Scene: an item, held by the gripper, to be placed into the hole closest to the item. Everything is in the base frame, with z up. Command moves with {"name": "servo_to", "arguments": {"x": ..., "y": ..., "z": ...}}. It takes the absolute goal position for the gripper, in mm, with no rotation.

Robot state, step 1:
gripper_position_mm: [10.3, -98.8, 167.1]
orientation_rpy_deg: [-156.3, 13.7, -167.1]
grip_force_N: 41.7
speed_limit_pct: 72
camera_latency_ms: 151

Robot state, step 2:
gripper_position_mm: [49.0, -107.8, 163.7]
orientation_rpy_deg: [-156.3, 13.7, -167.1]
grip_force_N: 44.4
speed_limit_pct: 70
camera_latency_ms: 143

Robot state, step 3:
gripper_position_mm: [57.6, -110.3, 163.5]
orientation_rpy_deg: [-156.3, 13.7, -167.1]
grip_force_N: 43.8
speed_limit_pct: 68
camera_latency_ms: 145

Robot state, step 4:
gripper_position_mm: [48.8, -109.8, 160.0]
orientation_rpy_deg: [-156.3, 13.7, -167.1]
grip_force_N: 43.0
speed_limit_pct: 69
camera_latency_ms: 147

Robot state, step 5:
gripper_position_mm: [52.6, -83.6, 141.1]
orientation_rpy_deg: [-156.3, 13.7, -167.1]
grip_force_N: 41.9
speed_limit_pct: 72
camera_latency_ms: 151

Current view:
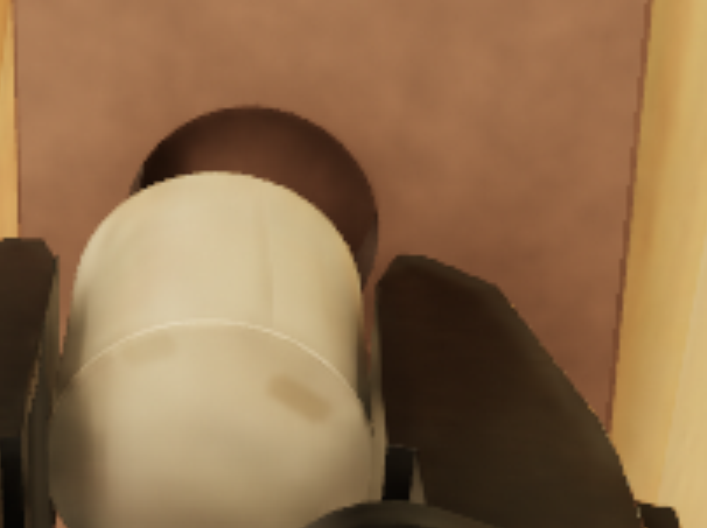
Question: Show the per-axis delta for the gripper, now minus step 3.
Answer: [-5.0, 26.7, -22.4]
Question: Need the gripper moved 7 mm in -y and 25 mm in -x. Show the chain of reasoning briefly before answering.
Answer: Now at [52.6, -83.6, 141.1]
Move by [-25.0, -7.0, 0.0]
x: 52.6 - 25.0 = 27.6
y: -83.6 - 7.0 = -90.6
z: 141.1 + 0.0 = 141.1
Final answer: {"name": "servo_to", "arguments": {"x": 27.6, "y": -90.6, "z": 141.1}}
